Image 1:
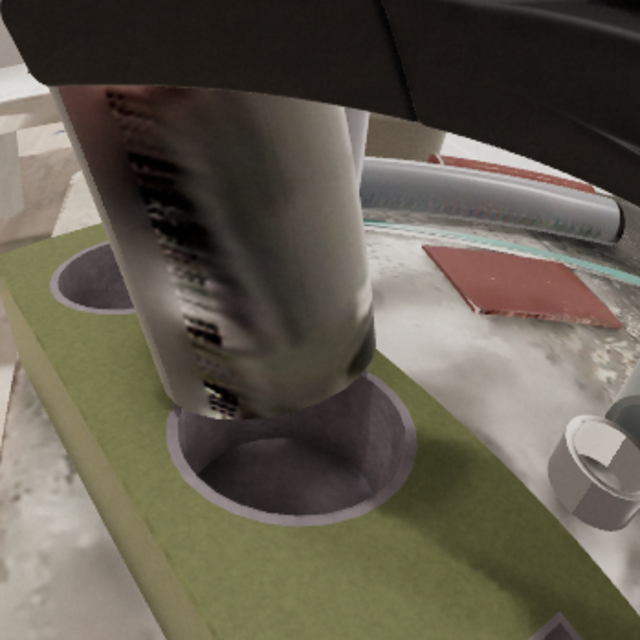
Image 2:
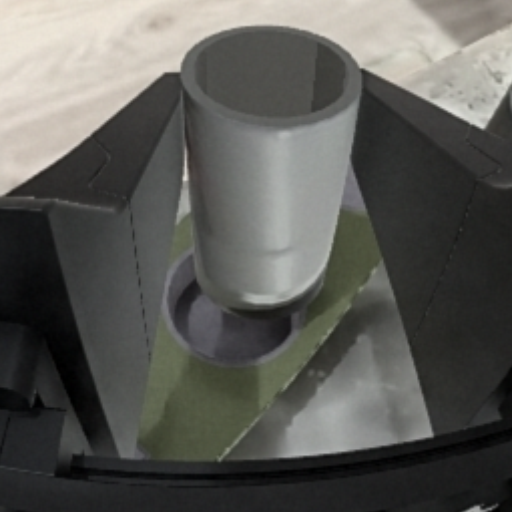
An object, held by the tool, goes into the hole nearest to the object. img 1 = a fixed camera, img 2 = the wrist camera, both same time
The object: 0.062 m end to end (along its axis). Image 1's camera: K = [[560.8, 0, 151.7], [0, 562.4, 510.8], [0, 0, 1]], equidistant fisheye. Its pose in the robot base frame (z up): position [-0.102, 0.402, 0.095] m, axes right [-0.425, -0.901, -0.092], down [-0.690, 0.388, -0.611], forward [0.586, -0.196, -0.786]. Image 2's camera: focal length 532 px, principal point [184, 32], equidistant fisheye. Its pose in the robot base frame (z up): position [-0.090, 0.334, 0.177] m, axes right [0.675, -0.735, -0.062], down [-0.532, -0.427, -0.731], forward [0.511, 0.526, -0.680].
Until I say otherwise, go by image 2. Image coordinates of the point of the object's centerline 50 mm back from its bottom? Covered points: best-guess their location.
[268, 120]

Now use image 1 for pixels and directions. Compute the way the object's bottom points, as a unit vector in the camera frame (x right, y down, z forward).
[0.30, 0.65, 0.69]

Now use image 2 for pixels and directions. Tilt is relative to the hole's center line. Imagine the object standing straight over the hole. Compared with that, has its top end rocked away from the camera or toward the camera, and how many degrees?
Away from the camera, 13 degrees.

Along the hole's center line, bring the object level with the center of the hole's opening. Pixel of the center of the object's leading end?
[257, 276]

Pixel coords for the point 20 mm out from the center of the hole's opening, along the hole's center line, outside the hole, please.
[235, 273]

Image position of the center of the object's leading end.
[259, 266]

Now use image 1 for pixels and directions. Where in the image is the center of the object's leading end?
[267, 350]

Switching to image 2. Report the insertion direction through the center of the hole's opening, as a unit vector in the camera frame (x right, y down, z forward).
[0.06, 0.73, 0.68]

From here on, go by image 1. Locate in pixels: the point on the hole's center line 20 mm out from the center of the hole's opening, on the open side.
[306, 312]

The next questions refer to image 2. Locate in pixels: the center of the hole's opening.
[233, 299]

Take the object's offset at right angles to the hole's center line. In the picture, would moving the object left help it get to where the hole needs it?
Yes

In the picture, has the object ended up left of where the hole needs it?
No

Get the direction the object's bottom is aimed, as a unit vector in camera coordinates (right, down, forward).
[0.06, 0.87, 0.49]

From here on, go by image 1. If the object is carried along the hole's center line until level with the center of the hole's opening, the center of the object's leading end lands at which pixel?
[265, 388]

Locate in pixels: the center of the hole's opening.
[294, 423]

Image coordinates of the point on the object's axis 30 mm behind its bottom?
[220, 162]

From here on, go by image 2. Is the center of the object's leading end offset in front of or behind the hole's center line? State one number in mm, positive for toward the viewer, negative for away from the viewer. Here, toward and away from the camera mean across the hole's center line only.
-7.3

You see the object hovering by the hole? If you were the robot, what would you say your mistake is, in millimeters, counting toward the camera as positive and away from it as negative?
-7.3 mm

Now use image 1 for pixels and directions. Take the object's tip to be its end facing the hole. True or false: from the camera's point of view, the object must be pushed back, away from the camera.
False
